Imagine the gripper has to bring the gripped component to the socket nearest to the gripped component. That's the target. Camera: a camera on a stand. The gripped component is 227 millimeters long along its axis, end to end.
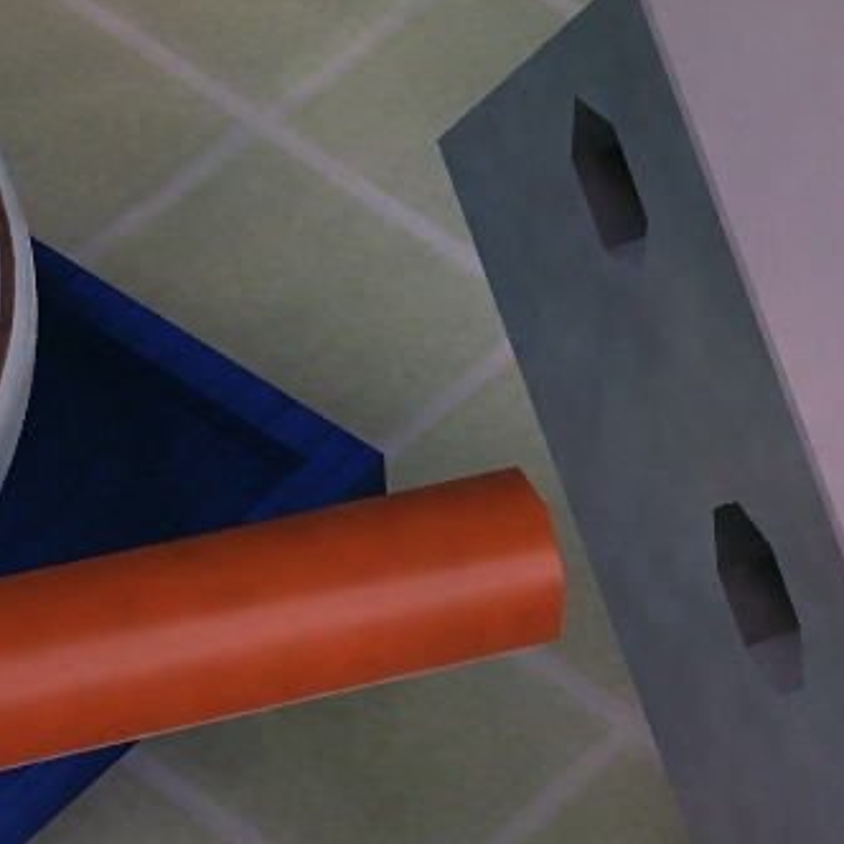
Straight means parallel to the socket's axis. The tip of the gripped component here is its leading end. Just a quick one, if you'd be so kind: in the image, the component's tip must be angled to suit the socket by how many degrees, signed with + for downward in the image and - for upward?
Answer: -6°
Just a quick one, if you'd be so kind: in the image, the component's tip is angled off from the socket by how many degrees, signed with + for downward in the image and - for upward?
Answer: +6°
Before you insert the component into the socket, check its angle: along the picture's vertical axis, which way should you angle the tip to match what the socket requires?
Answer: Up
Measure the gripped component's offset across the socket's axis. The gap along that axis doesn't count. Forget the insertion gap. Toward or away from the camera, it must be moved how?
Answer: Away from the camera
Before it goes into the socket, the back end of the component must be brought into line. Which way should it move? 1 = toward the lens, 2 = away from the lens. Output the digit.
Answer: 2
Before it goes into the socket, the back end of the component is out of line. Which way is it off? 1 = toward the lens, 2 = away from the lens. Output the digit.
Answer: 1
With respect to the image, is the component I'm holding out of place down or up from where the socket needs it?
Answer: up
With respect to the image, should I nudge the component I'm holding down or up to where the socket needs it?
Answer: down
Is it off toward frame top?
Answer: Yes
